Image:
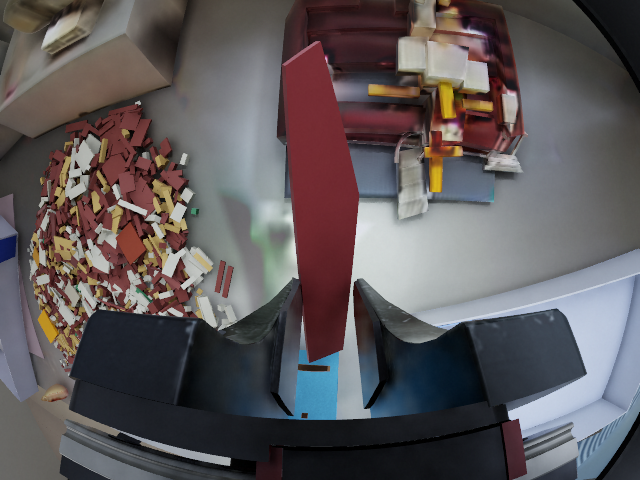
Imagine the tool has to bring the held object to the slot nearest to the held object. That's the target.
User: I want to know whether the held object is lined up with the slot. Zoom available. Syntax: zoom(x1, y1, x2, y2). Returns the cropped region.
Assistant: zoom(230, 220, 410, 400)
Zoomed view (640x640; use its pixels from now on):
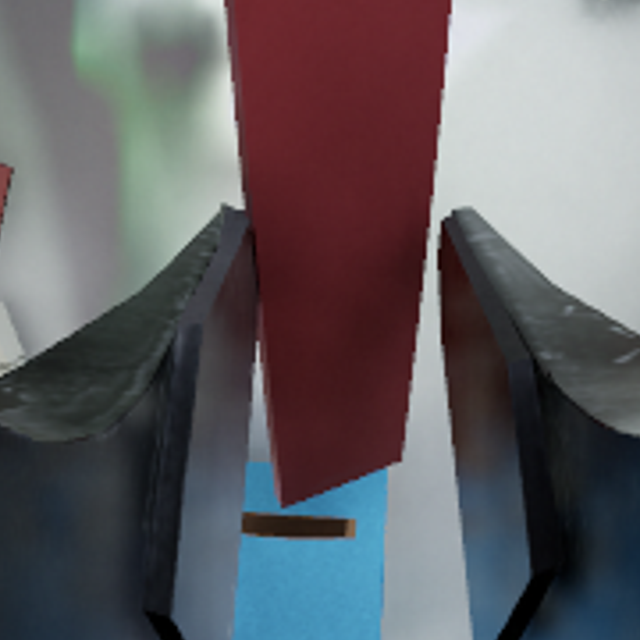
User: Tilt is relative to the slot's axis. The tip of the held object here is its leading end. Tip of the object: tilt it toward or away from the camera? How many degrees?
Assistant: Toward, 7.1°
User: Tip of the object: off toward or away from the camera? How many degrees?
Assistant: Away, 7.1°
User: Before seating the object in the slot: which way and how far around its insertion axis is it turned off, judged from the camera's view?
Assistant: counterclockwise 27.8°
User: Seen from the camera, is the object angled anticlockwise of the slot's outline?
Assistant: Yes
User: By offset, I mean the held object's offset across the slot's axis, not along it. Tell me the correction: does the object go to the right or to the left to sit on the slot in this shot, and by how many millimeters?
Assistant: To the left, 12.5 millimeters
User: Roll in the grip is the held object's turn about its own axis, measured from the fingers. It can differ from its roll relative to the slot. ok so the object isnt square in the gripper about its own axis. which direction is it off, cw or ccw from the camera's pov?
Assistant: ccw
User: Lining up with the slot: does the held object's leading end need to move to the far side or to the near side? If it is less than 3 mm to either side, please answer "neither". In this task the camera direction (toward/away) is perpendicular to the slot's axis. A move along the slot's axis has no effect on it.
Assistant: far side
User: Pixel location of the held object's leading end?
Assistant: [339, 478]
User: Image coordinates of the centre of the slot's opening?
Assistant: [283, 526]
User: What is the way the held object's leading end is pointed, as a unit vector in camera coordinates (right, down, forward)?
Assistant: [0.02, 0.76, 0.65]
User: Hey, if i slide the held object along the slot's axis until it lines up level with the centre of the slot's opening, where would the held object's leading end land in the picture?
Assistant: [338, 542]
